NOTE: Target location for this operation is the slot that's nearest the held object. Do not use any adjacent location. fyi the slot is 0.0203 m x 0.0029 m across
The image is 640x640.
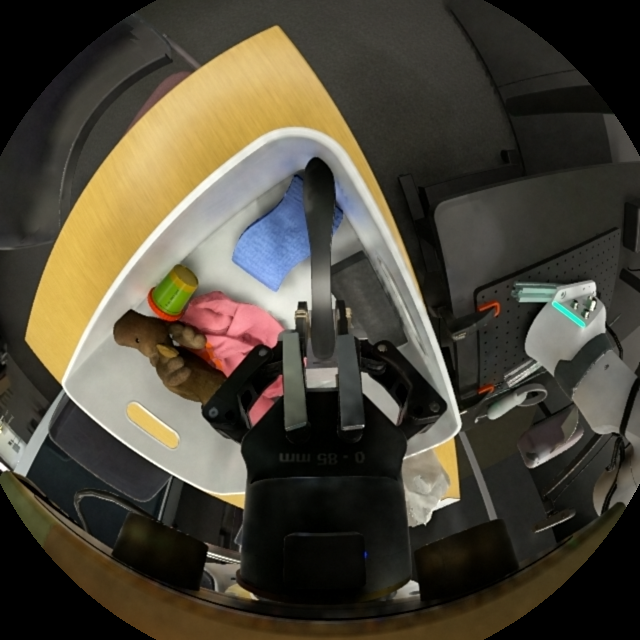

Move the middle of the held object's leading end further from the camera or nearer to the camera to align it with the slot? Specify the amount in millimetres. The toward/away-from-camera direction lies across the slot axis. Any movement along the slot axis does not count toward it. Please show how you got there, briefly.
Leading end at (323, 358), slot at (324, 362)
Gap along the axis ≈ 2.2 mm
Pushed straight in, it lands at (323, 360)
Its miss has a component of 2.4 px further from the camera
Scale that way ≈ 0.73 px/mm
Offset = 2.4 / 0.73 = 3.3 mm
Answer: 3.3 mm nearer
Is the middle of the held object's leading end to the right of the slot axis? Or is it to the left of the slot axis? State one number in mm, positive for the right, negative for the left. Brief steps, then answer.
Leading end at (323, 358), slot at (324, 362)
Gap along the axis ≈ 2.2 mm
Pushed straight in, it lands at (323, 360)
Its miss has a component of 0.4 px to the left
Scale that way ≈ 1.09 px/mm
Offset = 0.4 / 1.09 = 0.4 mm
Answer: -0.4
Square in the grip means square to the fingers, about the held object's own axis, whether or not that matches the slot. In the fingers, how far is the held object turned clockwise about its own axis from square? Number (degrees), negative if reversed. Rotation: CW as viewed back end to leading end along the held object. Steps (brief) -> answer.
Across its leading end, its midline runs from (316, 358) to (330, 358)
Square in the fingers, that would run from (316, 358) to (330, 358)
So it's rolled about 0°
Answer: 0
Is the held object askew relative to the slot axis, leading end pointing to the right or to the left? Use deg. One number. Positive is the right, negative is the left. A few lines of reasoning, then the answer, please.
Leading end at (323, 358)
50 mm back along its center line: (322, 315)
If it were straight, that would be at (321, 311)
The difference has a component of 1.2 px to the right
At about 1.27 px/mm, that's 1.2 / 1.27 = 0.9 mm
Its back end leans asin(0.9 / 50) = 1° that way, so its leading end points to the left
Answer: -1
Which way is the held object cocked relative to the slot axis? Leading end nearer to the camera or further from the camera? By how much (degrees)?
6 deg further
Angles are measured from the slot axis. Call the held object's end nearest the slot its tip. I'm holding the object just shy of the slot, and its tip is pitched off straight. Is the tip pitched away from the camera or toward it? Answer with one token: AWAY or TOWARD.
AWAY
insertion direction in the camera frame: [0.05, 0.84, 0.54]
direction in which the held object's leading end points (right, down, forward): [0.03, 0.78, 0.63]
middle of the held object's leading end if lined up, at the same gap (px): (324, 360)
